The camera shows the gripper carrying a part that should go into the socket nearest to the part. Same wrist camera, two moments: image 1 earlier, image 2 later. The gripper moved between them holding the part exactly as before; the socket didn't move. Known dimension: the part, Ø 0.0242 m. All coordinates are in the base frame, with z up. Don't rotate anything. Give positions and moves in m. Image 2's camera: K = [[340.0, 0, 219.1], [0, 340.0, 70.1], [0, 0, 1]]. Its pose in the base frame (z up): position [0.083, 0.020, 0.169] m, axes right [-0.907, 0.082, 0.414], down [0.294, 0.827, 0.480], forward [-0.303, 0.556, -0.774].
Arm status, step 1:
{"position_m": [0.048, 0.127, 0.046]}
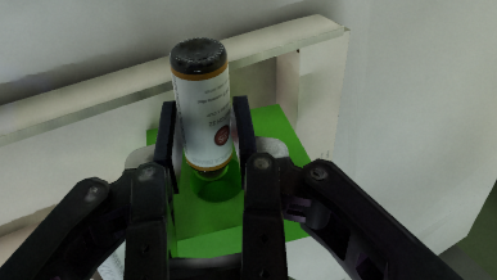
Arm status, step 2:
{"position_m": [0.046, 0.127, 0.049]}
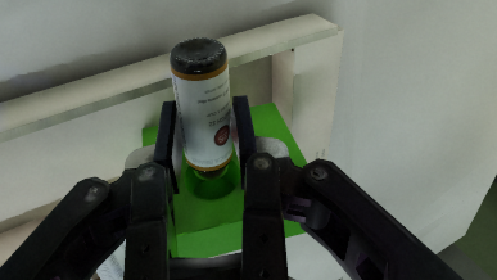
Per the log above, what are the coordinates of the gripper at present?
[0.046, 0.127, 0.049]

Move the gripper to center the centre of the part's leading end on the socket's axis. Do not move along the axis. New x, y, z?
[0.047, 0.127, 0.051]

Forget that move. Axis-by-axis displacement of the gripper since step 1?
[-0.002, 0.000, 0.003]

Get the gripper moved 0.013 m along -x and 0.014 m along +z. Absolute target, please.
[0.033, 0.127, 0.063]
